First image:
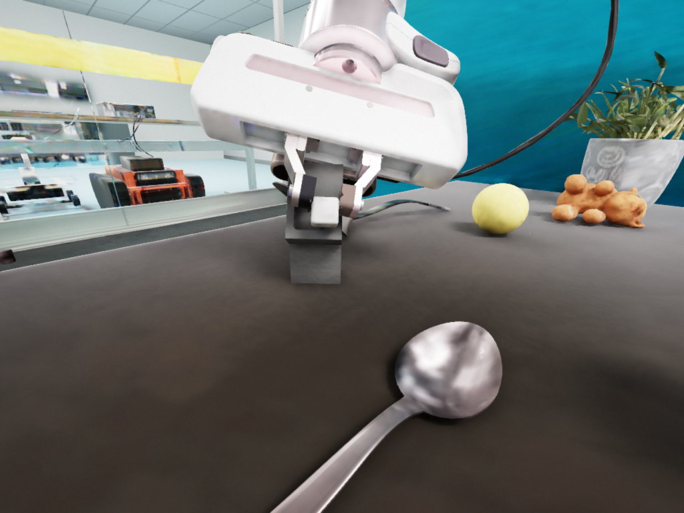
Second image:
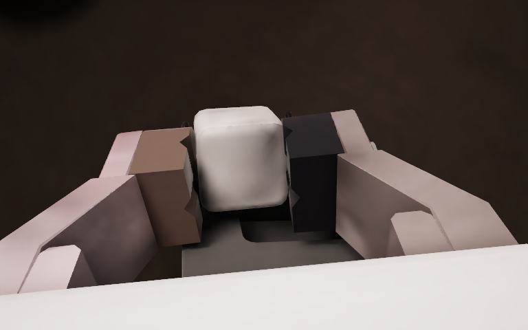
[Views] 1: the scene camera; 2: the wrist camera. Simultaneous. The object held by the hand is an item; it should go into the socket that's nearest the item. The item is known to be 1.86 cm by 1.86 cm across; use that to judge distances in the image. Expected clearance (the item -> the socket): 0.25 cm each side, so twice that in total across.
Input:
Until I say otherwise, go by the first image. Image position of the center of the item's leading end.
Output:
[324, 214]

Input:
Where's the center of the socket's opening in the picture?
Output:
[309, 214]

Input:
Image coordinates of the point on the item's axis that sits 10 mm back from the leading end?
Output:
[324, 212]

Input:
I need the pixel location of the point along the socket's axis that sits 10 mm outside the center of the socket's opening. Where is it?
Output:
[308, 210]

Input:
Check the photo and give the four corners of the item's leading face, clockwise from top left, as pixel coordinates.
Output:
[312, 202], [336, 203], [336, 227], [311, 226]

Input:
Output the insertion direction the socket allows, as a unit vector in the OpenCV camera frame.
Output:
[-0.01, 0.16, 0.99]

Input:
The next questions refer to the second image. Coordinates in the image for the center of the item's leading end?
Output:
[240, 194]

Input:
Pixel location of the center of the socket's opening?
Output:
[288, 210]

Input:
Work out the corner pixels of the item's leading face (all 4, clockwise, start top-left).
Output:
[199, 183], [271, 177], [288, 208], [203, 216]

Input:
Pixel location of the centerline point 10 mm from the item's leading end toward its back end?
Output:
[239, 152]

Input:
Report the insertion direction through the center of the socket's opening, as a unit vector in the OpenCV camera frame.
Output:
[-0.08, 0.90, 0.43]

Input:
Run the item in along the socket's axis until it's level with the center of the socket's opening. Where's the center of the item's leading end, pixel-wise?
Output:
[239, 208]

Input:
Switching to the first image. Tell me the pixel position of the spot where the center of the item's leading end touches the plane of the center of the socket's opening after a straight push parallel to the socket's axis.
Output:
[324, 216]

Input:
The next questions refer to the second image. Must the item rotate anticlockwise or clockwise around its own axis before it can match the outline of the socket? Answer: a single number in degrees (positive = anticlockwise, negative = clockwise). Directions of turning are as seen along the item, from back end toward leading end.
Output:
0

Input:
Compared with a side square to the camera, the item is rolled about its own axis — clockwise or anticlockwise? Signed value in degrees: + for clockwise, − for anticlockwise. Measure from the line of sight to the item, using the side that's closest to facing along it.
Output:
-6

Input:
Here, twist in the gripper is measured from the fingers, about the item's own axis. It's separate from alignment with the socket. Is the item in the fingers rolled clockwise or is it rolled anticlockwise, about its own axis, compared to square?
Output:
anticlockwise

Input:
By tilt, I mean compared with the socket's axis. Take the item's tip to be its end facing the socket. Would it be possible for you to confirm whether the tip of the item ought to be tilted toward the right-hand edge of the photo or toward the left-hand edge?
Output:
It ought to be tilted toward the left-hand edge.

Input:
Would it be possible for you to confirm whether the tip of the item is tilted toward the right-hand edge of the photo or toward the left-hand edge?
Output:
It is tilted toward the right-hand edge.

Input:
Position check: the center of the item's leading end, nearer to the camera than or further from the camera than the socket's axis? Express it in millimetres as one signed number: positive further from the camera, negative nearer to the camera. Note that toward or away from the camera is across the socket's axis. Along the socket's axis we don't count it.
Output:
-1

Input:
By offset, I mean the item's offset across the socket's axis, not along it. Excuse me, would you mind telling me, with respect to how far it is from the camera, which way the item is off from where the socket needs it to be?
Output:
Too near the camera

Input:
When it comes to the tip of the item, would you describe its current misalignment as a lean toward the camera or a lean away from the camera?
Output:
Toward

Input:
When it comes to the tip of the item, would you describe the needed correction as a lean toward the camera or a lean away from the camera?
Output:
Away
